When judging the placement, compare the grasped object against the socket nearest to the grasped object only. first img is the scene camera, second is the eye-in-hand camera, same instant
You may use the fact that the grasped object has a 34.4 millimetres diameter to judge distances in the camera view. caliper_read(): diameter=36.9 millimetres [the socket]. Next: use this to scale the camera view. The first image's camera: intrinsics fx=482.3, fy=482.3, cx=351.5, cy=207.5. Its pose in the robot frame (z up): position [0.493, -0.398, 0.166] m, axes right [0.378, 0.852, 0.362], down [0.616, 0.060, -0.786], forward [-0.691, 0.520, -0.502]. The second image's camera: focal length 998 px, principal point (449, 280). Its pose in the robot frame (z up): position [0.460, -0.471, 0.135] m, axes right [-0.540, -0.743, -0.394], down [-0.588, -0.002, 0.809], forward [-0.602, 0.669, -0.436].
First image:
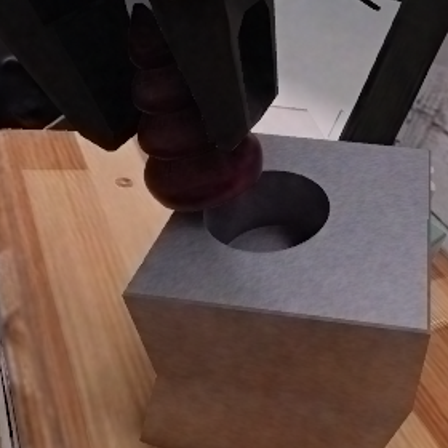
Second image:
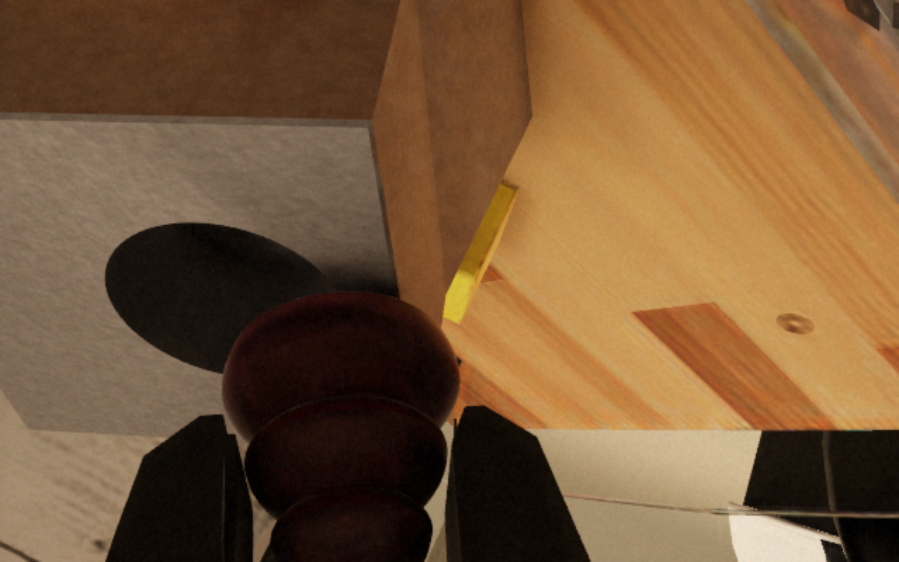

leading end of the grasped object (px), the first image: (213, 184)
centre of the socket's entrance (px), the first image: (267, 207)
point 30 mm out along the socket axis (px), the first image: (258, 118)
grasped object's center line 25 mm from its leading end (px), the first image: (181, 108)
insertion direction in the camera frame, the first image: [-0.04, 0.76, 0.65]
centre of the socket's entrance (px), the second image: (227, 307)
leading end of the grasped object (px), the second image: (339, 345)
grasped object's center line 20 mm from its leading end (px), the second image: (347, 464)
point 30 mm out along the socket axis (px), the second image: (170, 483)
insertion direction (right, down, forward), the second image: [0.10, -0.76, 0.64]
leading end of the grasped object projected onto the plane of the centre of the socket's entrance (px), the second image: (343, 328)
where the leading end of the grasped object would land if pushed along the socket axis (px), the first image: (215, 193)

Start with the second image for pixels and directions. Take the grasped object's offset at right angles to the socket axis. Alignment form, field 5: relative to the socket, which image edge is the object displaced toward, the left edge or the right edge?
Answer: Right edge
